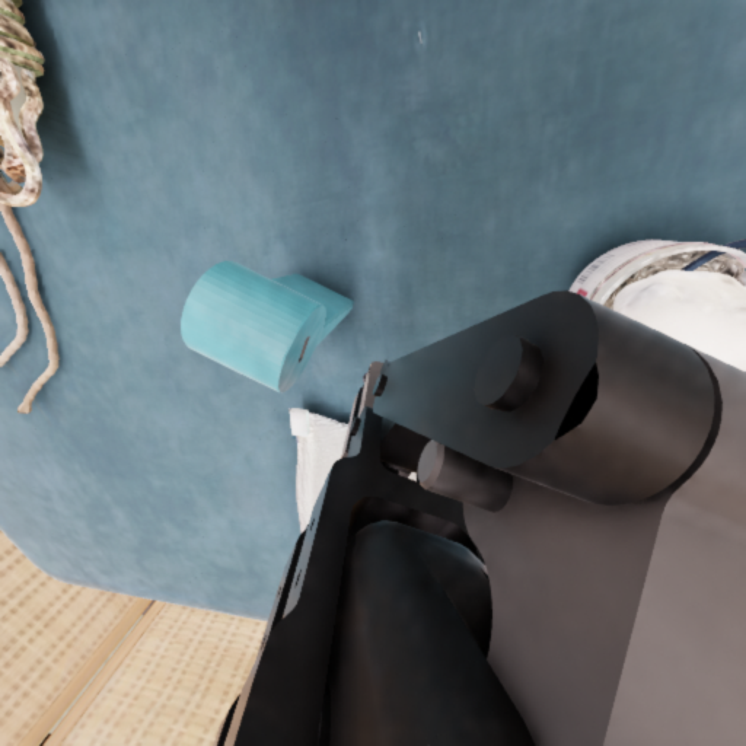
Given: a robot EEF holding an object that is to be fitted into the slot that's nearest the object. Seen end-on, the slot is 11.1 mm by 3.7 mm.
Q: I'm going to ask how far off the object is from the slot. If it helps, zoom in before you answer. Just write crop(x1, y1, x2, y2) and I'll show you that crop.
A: crop(250, 280, 400, 430)
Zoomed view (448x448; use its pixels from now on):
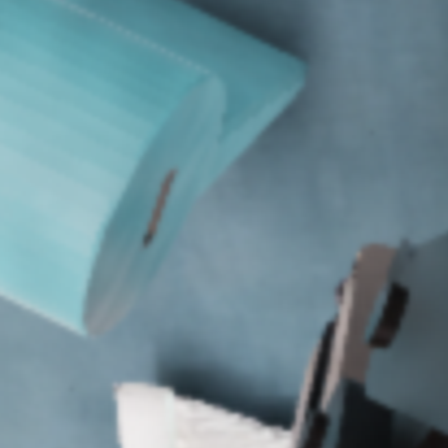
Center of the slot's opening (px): (159, 208)
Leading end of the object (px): (337, 287)
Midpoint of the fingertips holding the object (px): (409, 353)
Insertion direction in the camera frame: [-0.90, -0.44, 0.01]
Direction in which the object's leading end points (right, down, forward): [-0.90, -0.43, 0.02]
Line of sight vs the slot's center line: 76°
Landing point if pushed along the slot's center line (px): (172, 206)
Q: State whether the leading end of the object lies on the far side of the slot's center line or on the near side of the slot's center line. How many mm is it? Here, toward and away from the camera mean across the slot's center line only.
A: Hard to tell from this view: probably between 5 mm to the far side and 15 mm to the far side. A closer look or another angle would help.
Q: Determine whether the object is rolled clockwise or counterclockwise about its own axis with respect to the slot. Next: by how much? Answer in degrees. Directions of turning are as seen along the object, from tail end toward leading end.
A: Hard to tell from this view: probably between 15° clockwise and 18° counterclockwise. A closer look or another angle would help.
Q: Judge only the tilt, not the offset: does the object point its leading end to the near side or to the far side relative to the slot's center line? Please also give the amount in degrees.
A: 1° to the far side
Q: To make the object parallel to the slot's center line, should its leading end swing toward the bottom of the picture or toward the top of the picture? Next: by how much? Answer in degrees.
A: 1° up
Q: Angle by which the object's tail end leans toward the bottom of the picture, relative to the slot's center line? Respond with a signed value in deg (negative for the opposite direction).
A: -1
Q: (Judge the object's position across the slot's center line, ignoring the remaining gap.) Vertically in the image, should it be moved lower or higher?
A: Lower
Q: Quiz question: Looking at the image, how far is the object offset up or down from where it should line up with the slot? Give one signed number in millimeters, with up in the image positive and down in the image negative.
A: +1 mm
